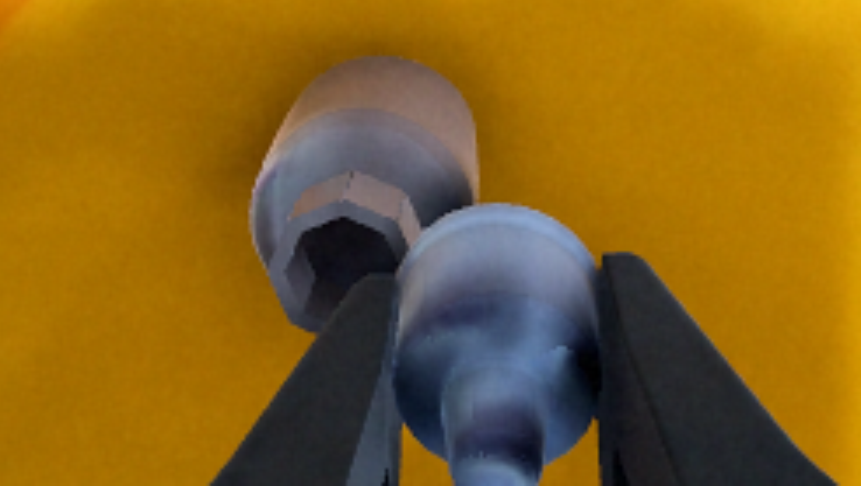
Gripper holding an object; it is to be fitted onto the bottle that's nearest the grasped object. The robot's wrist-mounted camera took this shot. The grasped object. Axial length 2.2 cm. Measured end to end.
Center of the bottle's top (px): (343, 272)
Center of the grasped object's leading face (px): (500, 293)
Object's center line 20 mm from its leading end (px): (497, 459)
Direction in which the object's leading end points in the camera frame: [0.05, -0.35, 0.93]
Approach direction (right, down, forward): [0.05, -0.16, 0.99]
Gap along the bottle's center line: 3.4 mm
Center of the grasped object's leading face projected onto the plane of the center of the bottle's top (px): (501, 277)
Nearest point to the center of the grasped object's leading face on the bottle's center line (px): (338, 287)
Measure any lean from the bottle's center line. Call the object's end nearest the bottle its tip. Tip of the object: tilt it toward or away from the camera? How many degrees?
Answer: Away, 11.6°
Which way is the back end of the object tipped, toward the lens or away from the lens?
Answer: Away from the lens
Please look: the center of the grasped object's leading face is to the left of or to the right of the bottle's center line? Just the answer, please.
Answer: Right
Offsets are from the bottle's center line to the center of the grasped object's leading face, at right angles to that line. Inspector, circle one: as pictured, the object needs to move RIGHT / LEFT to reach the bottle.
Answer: Left
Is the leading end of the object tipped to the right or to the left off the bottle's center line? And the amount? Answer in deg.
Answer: Left, 2.1 degrees
